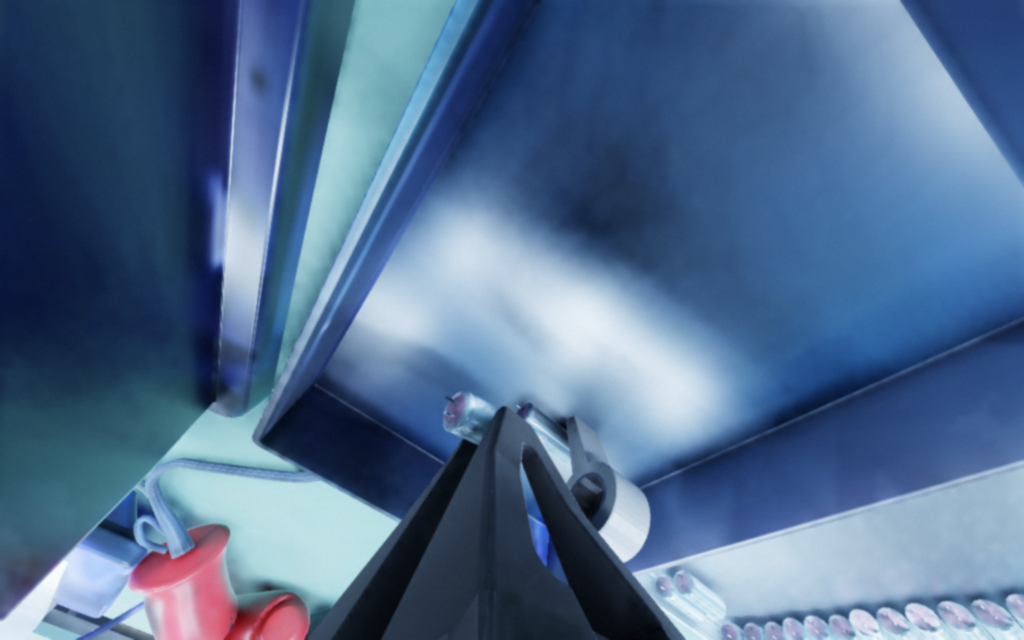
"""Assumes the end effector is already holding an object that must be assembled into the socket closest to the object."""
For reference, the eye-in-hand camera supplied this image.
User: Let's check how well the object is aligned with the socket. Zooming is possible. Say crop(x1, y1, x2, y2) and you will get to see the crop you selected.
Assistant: crop(410, 360, 650, 600)
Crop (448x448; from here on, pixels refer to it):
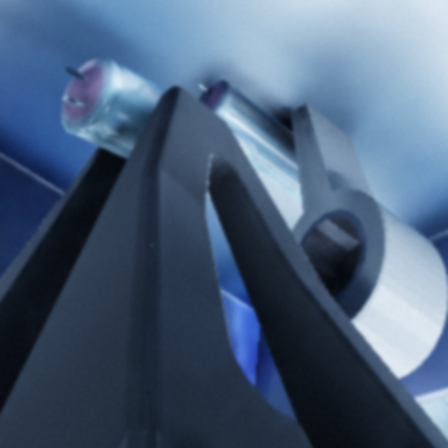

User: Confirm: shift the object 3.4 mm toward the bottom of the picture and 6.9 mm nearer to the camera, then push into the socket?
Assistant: Not yet. Swing the object's back end 6 degrees toward the top of the picture and 18 degrees further from the camera, pivoting on its leading end. Then make that move, and push it straight in.

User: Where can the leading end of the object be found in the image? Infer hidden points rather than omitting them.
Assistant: (235, 169)

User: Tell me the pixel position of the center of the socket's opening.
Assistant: (328, 257)

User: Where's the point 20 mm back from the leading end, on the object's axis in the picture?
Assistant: (167, 135)

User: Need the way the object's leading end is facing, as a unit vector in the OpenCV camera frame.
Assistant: [0.66, 0.53, 0.53]

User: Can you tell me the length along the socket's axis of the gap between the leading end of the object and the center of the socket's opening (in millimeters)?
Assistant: 23.7

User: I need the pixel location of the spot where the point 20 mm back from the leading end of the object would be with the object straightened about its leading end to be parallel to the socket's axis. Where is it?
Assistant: (159, 116)

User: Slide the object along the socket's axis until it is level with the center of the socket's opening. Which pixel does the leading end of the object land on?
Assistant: (317, 228)

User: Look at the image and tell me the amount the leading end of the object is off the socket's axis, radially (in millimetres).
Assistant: 7.7

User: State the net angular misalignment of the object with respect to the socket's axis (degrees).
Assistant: 18
